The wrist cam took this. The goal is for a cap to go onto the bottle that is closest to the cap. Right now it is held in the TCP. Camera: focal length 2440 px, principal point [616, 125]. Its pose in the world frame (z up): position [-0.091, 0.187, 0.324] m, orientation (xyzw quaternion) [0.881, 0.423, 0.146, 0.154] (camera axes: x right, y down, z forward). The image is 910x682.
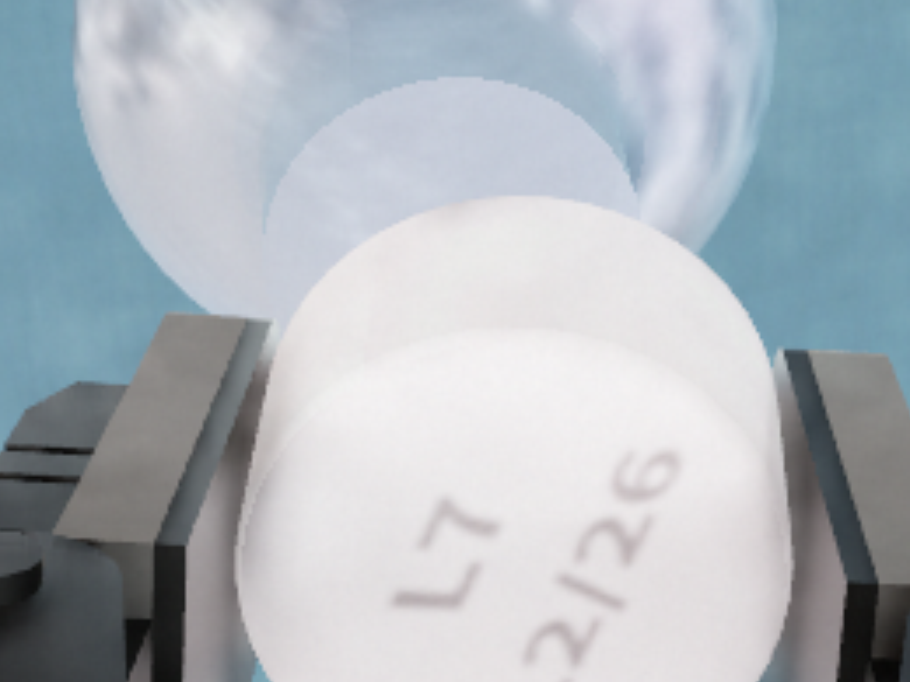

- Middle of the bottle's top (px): [455, 254]
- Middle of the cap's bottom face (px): [522, 426]
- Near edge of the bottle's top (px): [425, 79]
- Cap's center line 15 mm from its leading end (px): [517, 559]
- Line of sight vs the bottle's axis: 27 degrees
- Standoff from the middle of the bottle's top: 17.0 mm
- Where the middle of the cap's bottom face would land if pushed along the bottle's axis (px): [499, 301]
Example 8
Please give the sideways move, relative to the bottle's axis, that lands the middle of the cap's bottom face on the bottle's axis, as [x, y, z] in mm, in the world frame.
[-4.8, -0.1, 0.0]
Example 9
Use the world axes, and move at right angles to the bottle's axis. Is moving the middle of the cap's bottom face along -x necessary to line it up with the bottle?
Yes
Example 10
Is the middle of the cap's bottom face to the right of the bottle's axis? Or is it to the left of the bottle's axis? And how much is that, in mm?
Right, 2.5 mm
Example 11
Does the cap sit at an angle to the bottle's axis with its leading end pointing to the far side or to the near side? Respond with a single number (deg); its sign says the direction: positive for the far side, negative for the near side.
1
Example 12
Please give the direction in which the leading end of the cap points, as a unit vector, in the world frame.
[0.07, 0.08, -0.99]
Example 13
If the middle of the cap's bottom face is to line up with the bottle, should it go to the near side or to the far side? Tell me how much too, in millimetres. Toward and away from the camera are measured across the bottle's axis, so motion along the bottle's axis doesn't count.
Near side, 4.1 mm
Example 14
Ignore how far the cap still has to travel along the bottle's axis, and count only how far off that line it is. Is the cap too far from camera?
Yes
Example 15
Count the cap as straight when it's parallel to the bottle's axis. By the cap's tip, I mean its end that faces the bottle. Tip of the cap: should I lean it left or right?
Left.
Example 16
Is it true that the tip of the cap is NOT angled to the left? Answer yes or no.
yes
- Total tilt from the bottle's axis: 6 degrees
